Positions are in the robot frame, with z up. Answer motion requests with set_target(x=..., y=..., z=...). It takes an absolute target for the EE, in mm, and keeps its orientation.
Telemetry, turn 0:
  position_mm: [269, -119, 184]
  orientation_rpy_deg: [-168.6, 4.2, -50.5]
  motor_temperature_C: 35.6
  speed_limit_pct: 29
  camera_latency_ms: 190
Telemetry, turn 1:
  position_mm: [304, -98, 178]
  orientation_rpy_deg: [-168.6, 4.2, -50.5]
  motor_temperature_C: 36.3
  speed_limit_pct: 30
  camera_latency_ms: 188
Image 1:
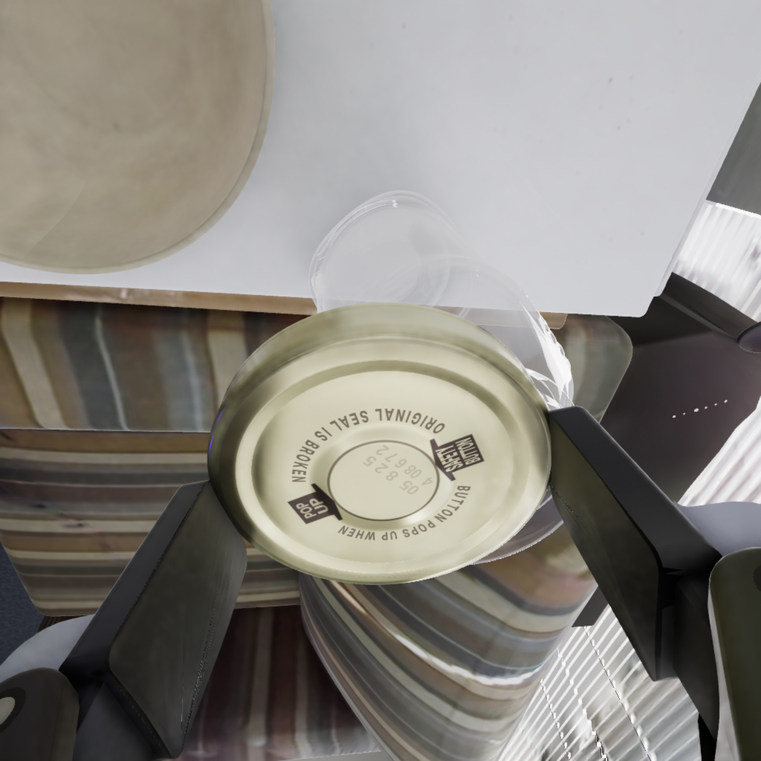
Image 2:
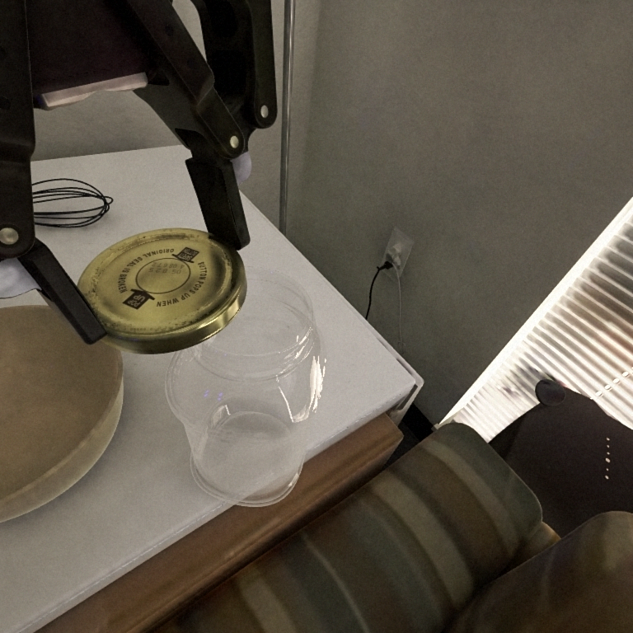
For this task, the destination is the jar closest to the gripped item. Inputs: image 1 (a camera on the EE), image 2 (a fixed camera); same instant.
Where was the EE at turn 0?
[269, -119, 184]
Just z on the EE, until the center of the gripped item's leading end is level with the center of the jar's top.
set_target(x=304, y=-98, z=174)
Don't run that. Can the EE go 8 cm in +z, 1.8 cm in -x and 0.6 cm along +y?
set_target(x=286, y=-92, z=258)
